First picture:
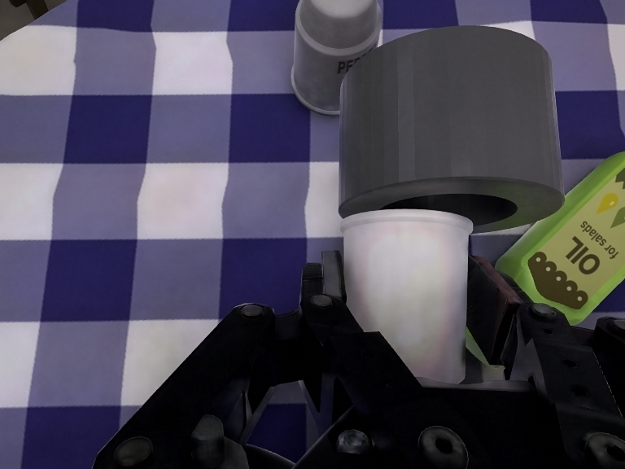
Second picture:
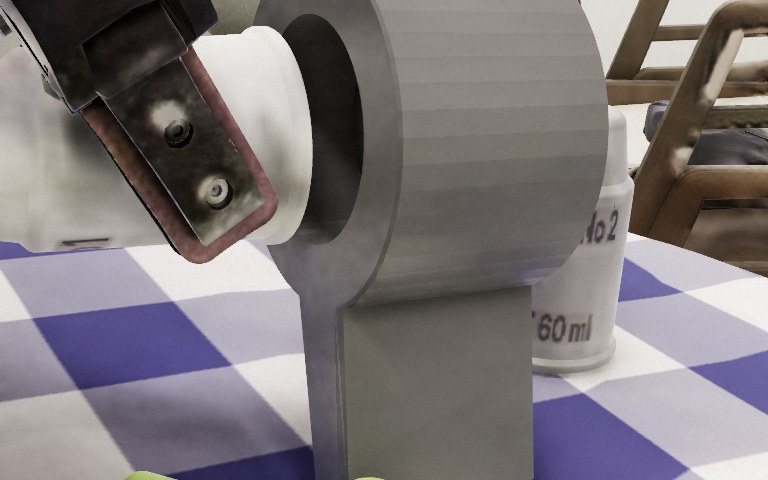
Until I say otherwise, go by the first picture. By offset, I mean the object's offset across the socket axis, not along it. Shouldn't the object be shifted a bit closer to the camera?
Yes
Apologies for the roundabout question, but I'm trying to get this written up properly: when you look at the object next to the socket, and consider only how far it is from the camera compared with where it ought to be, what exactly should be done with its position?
Move it closer to the camera
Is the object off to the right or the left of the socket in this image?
The left
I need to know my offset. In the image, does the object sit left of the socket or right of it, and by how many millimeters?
Left of it, 13.6 mm
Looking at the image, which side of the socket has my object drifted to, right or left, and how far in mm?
Left, 13.6 mm
